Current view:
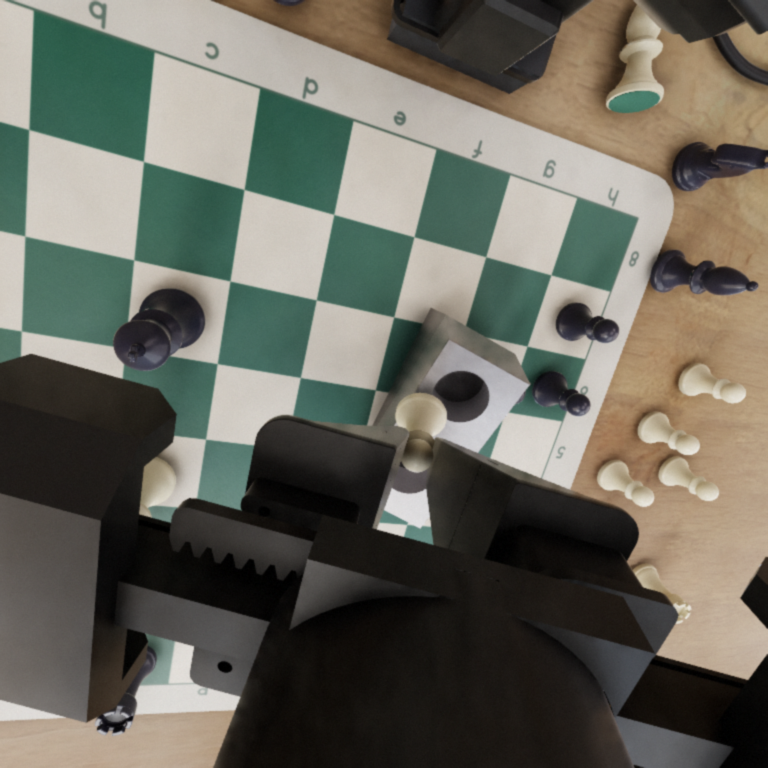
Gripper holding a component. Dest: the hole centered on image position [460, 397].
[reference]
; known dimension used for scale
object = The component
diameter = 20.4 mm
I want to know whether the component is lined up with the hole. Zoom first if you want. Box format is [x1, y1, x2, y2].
[300, 300, 530, 530]
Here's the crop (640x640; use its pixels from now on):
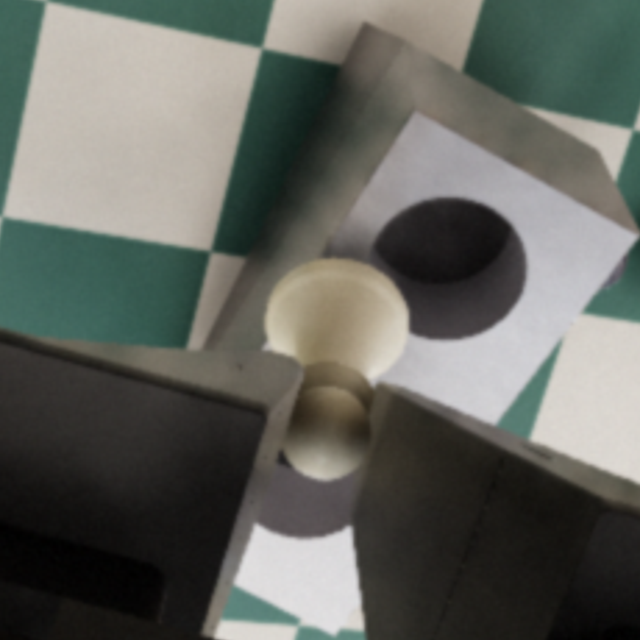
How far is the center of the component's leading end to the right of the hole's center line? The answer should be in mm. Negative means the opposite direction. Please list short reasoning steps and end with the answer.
Leading end at [337, 315], hole at [446, 270]
Gap along the axis ≈ 1.7 mm
Pushed straight in, it lands at [337, 309]
Its miss has a component of 110.6 px to the left
Scale that way ≈ 6.95 px/mm
Offset = 110.6 / 6.95 = 15.9 mm
Answer: -15.9
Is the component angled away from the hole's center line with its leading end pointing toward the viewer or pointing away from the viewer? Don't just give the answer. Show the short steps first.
Leading end at [337, 315]
30 mm back along its center line: [323, 449]
If it were straight, that would be at [332, 424]
The difference has a component of 26.3 px away from the viewer
At about 6.92 px/mm, that's 26.3 / 6.92 = 3.8 mm
Its tail end leans asin(3.8 / 30) = 7° that way, so its leading end points toward the viewer
Answer: toward
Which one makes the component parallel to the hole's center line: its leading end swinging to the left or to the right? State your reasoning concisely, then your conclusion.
Leading end at [337, 315]
30 mm back along its center line: [323, 449]
If it were straight, that would be at [332, 424]
The difference has a component of 10.9 px to the left
At about 8.06 px/mm, that's 10.9 / 8.06 = 1.4 mm
Its tail end leans asin(1.4 / 30) = 3° that way, so its leading end points to the right
Answer: left
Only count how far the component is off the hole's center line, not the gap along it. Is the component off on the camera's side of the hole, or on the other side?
the other side
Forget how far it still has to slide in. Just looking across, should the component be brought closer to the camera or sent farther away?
closer
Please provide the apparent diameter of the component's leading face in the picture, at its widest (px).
141 px
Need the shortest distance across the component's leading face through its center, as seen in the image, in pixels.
116 px
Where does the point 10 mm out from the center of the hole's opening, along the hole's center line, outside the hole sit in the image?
[451, 301]
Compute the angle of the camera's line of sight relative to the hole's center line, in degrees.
25°
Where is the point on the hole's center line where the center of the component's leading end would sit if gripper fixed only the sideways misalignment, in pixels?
[447, 275]
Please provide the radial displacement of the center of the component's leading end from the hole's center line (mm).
16.9 mm
